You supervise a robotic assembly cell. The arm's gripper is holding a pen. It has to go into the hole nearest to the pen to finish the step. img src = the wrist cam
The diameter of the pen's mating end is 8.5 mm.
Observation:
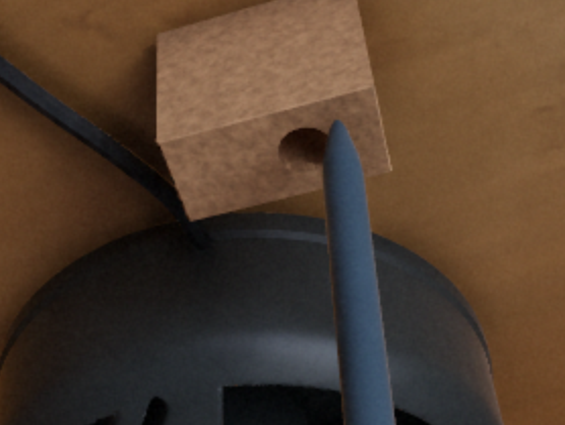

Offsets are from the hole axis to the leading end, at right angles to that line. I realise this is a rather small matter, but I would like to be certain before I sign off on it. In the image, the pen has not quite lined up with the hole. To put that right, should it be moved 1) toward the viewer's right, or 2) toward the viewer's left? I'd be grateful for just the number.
2

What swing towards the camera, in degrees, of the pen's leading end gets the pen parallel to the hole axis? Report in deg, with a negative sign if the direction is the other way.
-1

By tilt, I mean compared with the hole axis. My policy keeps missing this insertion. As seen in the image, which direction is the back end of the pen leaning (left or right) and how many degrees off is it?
Left, 2 degrees

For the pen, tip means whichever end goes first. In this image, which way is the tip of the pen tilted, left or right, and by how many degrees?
Right, 2 degrees

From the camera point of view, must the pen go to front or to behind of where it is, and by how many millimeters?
To behind, 7.8 mm

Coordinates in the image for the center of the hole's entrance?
(304, 150)

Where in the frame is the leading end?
(336, 122)

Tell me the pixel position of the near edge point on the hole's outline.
(301, 127)

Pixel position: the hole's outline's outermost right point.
(332, 145)

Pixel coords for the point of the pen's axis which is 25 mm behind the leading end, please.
(345, 199)

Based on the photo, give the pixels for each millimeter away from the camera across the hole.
3.6

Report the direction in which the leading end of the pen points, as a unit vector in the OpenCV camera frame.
[0.01, -0.79, 0.61]

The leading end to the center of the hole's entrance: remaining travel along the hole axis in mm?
2.9 mm

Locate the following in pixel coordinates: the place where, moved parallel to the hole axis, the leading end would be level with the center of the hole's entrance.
(335, 114)

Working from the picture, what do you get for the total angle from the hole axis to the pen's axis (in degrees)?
2
